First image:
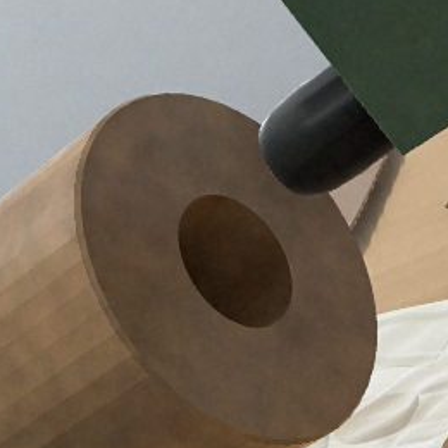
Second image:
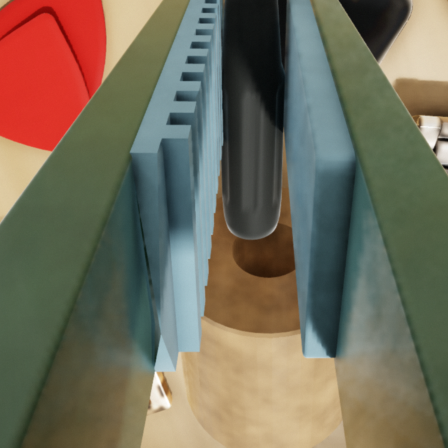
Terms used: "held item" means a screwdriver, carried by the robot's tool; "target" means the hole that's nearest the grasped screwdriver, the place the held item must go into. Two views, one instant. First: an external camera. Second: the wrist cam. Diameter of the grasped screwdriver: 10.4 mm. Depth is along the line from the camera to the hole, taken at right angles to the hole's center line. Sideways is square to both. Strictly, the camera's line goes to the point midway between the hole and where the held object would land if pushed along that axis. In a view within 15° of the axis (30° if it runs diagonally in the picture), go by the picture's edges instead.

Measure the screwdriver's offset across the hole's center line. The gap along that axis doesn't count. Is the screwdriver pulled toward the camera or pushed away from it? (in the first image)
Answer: pushed
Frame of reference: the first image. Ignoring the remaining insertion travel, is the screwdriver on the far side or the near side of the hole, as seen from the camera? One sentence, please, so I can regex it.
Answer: It is on the far side.
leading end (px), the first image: [289, 160]
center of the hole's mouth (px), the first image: [236, 260]
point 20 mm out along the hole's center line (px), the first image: [370, 168]
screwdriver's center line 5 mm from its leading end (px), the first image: [321, 136]
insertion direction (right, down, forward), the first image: [-0.66, 0.48, 0.58]
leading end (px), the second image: [252, 225]
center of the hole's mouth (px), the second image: [269, 248]
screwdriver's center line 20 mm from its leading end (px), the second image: [251, 133]
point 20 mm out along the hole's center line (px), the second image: [268, 166]
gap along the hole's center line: 10.6 mm
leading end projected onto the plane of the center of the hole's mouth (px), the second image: [253, 267]
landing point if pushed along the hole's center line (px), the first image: [221, 208]
